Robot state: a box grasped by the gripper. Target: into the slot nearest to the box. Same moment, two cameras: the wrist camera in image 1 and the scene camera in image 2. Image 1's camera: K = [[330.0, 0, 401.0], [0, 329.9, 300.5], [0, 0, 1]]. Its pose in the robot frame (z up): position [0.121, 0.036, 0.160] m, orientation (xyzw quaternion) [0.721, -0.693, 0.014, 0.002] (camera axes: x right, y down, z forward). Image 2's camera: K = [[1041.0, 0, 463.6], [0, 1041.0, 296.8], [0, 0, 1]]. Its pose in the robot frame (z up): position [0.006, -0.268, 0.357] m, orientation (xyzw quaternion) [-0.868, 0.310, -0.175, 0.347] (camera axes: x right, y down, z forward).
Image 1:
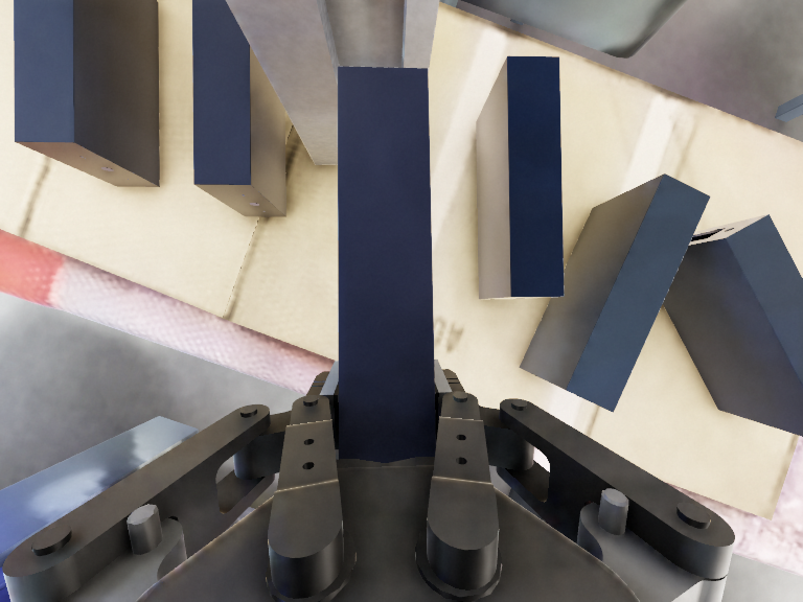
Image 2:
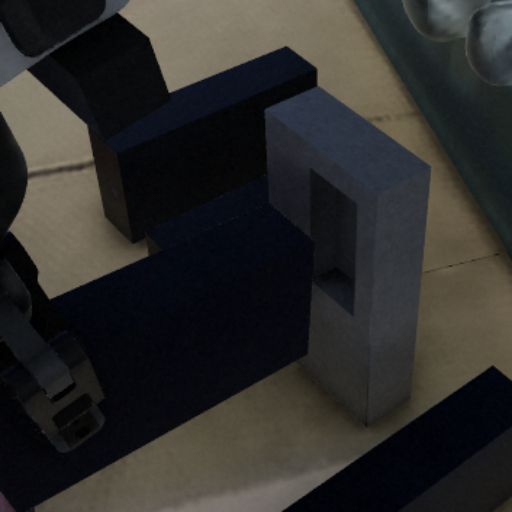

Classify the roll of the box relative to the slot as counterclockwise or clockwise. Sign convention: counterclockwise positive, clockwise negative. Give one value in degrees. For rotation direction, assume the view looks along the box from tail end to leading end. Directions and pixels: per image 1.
-1.2

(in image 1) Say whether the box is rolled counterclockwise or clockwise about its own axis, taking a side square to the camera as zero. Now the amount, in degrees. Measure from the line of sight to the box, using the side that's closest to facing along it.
0.1° clockwise

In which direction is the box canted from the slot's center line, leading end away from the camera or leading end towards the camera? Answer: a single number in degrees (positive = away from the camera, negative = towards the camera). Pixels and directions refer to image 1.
2.7
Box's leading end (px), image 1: (383, 126)
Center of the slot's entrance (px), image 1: (367, 60)
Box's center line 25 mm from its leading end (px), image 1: (384, 175)
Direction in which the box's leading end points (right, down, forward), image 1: [-0.02, -1.00, 0.06]
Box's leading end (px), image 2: (289, 280)
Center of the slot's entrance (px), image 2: (332, 245)
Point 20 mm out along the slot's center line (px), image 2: (301, 261)
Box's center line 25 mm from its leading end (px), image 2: (247, 302)
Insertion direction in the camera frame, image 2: [0.71, -0.45, 0.55]
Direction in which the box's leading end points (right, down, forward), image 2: [0.71, -0.41, 0.58]
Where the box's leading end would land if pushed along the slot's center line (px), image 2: (341, 252)
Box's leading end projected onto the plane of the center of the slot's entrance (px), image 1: (382, 59)
